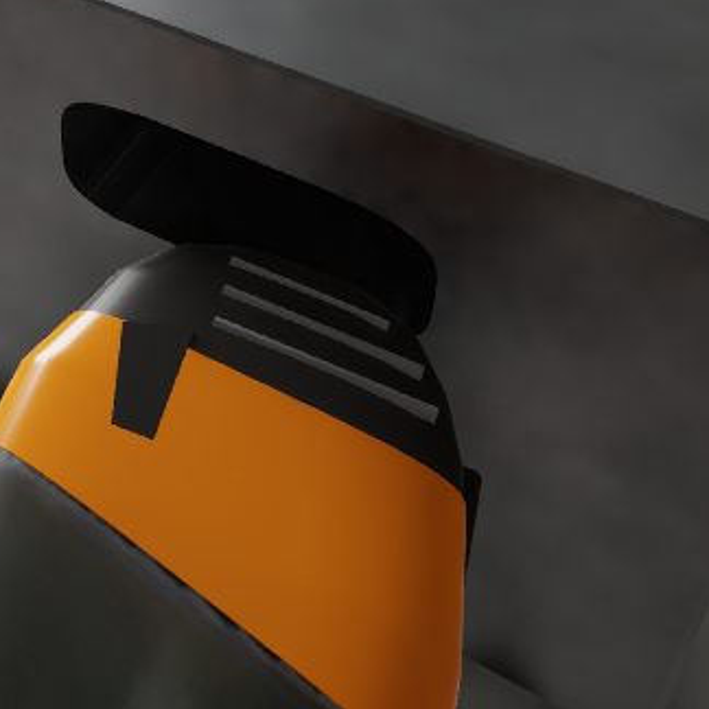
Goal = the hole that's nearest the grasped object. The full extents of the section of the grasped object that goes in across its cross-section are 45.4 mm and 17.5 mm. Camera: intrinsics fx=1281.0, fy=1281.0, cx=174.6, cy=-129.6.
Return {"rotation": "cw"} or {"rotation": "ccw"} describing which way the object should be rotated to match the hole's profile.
{"rotation": "ccw"}

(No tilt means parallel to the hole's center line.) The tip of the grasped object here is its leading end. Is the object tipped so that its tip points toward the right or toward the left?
Its tip points toward the left.

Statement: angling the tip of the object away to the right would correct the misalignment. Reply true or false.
true

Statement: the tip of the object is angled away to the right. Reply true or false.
false

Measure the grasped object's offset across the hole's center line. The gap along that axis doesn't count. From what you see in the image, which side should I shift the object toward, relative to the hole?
The left

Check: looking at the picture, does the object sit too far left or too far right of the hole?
Too far right

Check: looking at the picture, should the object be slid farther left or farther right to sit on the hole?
Farther left

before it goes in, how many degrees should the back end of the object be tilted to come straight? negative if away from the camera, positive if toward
+4.4°

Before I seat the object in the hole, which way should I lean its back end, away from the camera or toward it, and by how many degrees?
Toward the camera, by 4.4 degrees.

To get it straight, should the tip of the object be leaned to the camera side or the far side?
Lean it 4.4° to the far side.
